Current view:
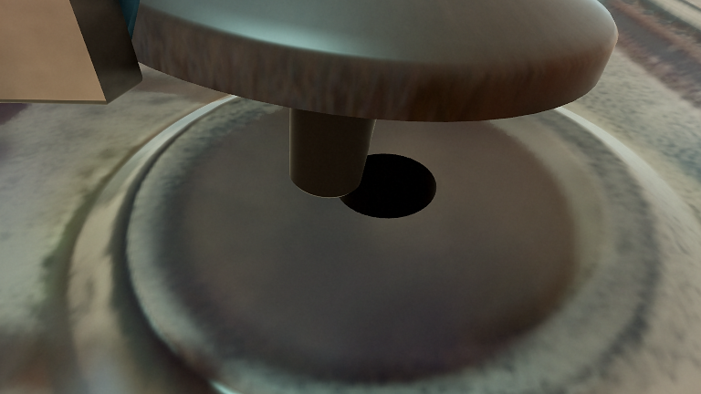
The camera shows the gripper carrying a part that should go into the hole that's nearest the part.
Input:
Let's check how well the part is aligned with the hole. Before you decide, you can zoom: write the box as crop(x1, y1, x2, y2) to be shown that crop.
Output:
crop(130, 0, 500, 370)
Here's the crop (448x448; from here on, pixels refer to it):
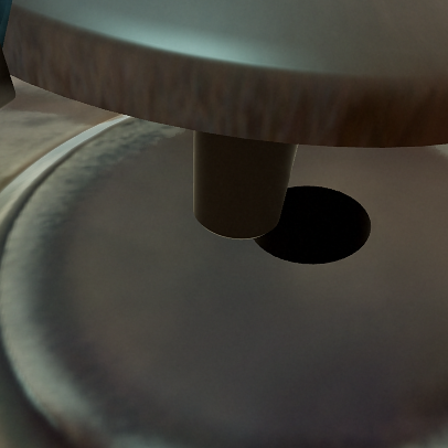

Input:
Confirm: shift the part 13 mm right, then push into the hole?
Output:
No. Tilt the part's top 8° left and 5° closer to the camera, pivoting on its leading end. Then make that move, and guide it straight in.

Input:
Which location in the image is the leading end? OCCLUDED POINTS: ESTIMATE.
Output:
(236, 216)

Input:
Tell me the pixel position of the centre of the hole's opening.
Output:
(309, 222)

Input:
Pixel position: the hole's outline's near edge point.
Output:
(312, 264)

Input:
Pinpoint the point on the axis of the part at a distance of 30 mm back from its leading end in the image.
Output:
(258, 39)

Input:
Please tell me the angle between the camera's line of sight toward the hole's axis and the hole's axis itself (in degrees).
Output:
51°

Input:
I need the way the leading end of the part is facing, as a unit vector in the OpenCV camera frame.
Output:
[-0.13, 0.80, 0.59]

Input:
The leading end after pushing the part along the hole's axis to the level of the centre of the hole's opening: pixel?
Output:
(237, 230)
